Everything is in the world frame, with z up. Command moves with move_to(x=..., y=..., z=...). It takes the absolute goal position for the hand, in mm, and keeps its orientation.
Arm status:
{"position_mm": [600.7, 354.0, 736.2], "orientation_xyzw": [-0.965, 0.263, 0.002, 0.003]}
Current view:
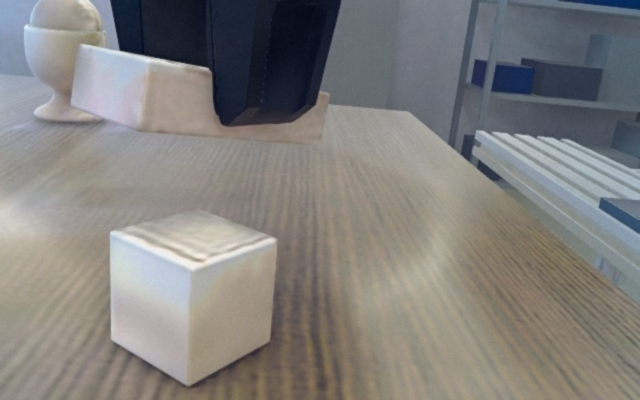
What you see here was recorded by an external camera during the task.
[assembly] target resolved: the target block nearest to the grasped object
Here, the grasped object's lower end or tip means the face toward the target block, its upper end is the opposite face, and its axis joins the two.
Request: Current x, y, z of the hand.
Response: [600.7, 354.0, 736.2]
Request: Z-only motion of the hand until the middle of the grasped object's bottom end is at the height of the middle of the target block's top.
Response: move_to(x=600.7, y=354.0, z=714.3)
